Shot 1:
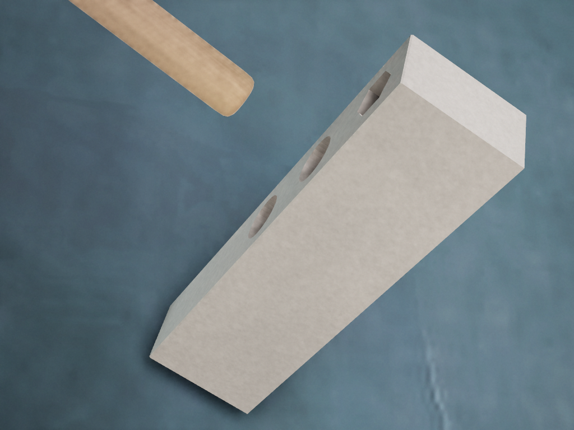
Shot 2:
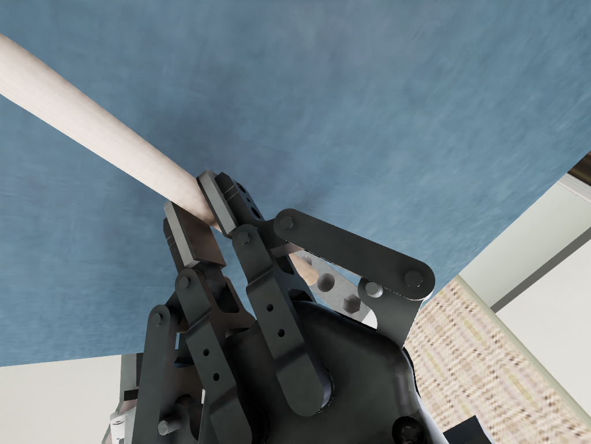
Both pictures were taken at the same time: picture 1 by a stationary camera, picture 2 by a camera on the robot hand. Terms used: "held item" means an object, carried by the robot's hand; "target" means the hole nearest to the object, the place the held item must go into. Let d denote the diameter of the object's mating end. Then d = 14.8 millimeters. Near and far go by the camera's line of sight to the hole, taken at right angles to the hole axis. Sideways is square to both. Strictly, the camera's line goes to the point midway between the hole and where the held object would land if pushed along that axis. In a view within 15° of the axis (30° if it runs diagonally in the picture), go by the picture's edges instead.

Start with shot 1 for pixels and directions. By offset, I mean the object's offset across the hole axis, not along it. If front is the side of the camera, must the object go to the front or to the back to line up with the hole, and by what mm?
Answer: To the back, 5 mm.
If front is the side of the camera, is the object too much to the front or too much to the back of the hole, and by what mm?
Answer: Too much to the front, 5 mm.
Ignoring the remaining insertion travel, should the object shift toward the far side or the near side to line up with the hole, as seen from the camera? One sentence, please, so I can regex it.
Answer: It should shift toward the far side.
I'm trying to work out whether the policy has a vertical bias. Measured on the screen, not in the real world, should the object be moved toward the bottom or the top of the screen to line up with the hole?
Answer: Bottom
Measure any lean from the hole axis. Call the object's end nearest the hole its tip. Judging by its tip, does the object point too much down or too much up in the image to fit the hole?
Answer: down
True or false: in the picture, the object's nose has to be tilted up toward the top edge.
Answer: True
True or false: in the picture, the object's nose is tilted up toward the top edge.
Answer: False
